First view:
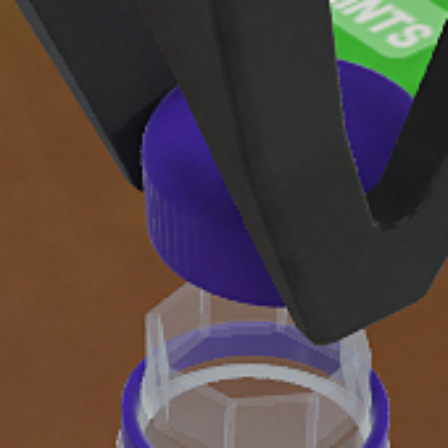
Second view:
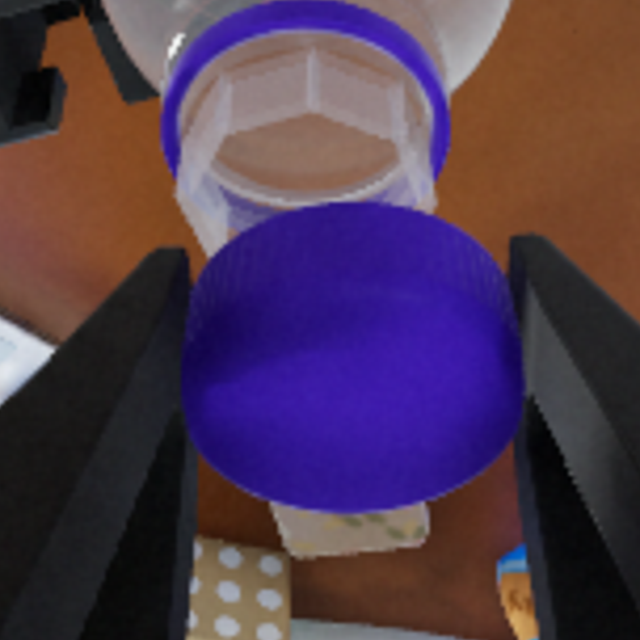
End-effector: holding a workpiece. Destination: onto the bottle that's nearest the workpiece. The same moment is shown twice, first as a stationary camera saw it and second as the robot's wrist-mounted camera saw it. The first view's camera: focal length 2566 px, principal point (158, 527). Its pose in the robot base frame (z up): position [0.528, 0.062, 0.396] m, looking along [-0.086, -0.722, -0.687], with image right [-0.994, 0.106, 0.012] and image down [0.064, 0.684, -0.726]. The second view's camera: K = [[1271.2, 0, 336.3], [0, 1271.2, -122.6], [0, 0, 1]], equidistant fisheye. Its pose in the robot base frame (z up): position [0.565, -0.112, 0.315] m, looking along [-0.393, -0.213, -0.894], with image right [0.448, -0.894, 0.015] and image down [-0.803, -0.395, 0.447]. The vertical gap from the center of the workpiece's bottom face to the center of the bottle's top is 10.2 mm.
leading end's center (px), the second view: (350, 325)
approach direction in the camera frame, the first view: [-0.01, 0.73, 0.69]
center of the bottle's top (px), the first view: (258, 333)
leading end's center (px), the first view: (287, 218)
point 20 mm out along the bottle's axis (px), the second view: (305, 361)

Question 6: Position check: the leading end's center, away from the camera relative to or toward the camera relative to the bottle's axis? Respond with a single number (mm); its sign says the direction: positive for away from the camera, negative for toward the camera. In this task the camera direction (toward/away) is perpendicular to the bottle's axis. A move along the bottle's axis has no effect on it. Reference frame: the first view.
6.7
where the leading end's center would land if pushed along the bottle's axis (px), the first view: (283, 295)
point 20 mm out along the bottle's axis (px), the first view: (266, 179)

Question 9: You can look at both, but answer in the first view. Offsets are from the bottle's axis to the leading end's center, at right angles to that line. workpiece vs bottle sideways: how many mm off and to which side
2.4 mm, right

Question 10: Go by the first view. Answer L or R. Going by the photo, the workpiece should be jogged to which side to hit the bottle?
L

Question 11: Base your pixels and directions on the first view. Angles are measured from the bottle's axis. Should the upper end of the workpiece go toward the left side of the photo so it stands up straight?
No

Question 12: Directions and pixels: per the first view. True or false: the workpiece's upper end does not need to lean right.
false
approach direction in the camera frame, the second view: [-0.02, -0.45, 0.89]
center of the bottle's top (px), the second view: (305, 203)
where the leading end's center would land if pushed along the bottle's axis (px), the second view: (348, 249)
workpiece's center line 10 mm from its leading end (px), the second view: (353, 404)

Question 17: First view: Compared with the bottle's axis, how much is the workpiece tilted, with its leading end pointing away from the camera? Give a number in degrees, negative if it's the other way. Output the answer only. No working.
2
